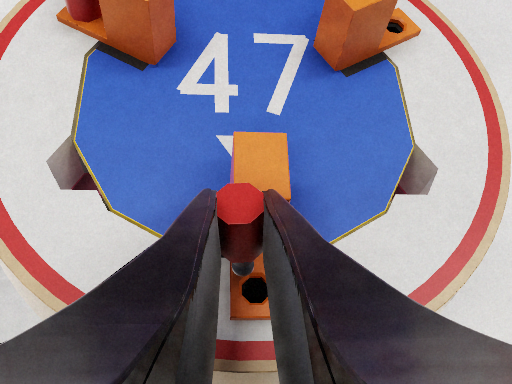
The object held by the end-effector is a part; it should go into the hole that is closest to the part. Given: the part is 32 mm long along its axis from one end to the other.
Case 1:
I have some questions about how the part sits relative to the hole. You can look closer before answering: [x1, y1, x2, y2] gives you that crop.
[180, 190, 330, 340]
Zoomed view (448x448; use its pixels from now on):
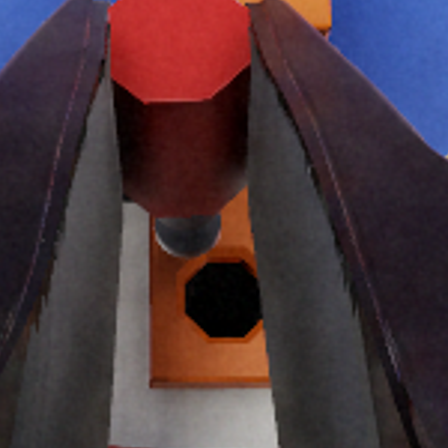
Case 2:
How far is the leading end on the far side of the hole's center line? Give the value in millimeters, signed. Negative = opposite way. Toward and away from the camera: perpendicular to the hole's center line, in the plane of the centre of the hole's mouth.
+3.0
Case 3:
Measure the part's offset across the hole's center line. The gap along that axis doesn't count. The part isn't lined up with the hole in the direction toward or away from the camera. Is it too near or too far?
Too far
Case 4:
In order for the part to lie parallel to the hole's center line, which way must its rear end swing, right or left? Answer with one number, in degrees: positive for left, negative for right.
-8
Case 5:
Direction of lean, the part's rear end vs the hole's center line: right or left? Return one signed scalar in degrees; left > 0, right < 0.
+8
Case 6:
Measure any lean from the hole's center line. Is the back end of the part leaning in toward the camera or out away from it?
away
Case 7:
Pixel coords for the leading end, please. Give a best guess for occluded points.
x=189, y=248
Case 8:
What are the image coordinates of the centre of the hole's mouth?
x=225, y=294
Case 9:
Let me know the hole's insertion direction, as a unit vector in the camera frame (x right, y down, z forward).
[-0.09, 0.49, 0.87]
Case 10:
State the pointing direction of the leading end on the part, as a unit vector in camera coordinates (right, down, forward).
[0.02, 0.63, 0.77]
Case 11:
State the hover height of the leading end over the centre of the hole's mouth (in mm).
1.2 mm
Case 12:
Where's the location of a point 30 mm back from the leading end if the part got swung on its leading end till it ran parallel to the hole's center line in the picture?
x=217, y=106
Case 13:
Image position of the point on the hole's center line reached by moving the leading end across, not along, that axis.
x=226, y=290
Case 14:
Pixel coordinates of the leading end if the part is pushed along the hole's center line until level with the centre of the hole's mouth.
x=188, y=253
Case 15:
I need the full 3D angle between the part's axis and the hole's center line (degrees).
11°
